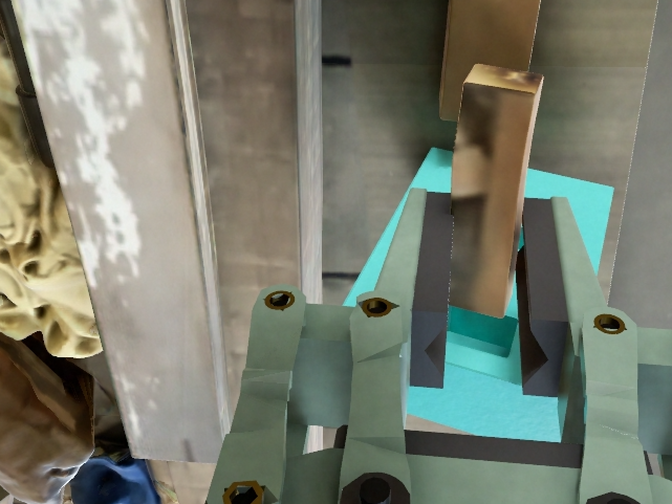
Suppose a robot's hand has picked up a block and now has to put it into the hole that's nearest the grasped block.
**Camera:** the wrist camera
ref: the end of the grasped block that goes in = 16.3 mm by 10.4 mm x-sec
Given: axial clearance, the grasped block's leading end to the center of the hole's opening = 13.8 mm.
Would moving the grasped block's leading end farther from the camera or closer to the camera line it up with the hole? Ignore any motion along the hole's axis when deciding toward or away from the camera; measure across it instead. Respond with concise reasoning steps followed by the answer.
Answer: Leading end at (480, 301), hole at (477, 327)
Gap along the axis ≈ 13.8 mm
Pushed straight in, it lands at (476, 334)
Its miss has a component of 7.1 px closer to the camera
Scale that way ≈ 2.61 px/mm
Offset = 7.1 / 2.61 = 2.7 mm
So: Farther
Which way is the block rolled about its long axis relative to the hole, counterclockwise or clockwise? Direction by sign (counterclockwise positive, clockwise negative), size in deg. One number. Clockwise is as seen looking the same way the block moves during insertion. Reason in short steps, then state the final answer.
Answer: Across its leading end, its midline runs from (452, 293) to (508, 309)
Matched to the hole, that would run from (452, 294) to (508, 308)
So it's rolled about 2° clockwise
So: -2
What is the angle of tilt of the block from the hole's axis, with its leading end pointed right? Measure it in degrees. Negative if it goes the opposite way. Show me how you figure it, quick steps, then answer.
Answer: Leading end at (480, 301)
50 mm back along its center line: (493, 154)
If it were straight, that would be at (498, 155)
The difference has a component of 4.8 px left
At about 4.15 px/mm, that's 4.8 / 4.15 = 1.2 mm
Its tail end leans asin(1.2 / 50) = 1° that way, so its leading end points right
So: 1
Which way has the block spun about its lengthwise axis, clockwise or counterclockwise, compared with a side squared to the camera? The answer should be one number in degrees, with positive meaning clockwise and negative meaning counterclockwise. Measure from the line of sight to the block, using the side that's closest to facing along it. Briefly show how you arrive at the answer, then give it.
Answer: Across its leading end, its midline runs from (452, 293) to (508, 309)
Square to the camera, that would run from (451, 298) to (509, 304)
So it's rolled about 13° clockwise
So: 13
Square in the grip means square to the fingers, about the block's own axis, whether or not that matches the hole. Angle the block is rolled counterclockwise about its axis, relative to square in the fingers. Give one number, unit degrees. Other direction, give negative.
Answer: -16
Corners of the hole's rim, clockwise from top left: (449, 299), (519, 318), (507, 359), (433, 337)
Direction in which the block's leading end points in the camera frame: [-0.01, 0.82, 0.57]
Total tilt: 1°
